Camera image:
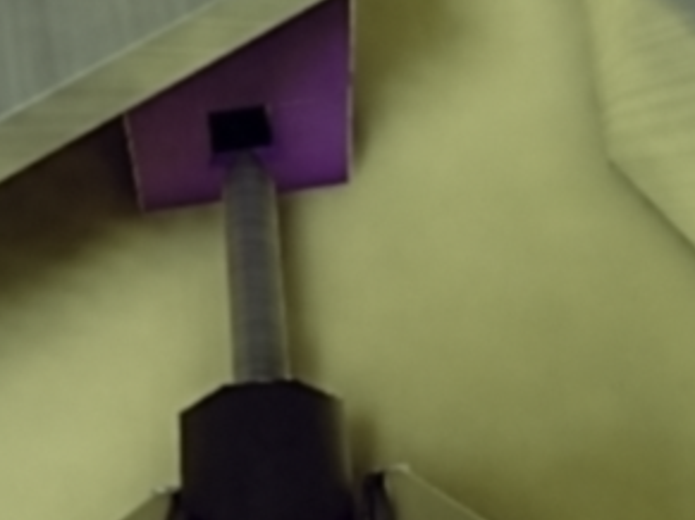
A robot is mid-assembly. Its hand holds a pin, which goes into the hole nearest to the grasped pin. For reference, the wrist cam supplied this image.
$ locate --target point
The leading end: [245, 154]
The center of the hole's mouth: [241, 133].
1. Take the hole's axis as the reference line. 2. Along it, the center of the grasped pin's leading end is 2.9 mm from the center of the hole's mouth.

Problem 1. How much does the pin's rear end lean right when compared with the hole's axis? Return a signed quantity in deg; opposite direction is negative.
-5

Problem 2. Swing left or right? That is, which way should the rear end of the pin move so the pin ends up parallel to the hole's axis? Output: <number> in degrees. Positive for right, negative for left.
+5

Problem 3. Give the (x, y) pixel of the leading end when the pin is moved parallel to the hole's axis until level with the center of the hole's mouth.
[241, 132]

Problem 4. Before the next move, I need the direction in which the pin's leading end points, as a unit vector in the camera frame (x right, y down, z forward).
[-0.08, -0.84, 0.54]

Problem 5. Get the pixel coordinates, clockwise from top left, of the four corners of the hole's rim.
[207, 116], [270, 107], [274, 150], [213, 159]

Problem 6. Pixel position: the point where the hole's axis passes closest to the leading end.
[245, 155]

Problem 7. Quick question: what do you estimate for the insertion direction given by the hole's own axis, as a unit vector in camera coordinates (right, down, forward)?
[-0.17, -0.81, 0.56]

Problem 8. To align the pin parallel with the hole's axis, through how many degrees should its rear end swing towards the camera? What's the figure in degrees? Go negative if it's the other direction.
+2

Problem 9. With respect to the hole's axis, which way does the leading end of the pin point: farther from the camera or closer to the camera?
closer

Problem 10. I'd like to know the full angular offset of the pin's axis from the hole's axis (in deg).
5
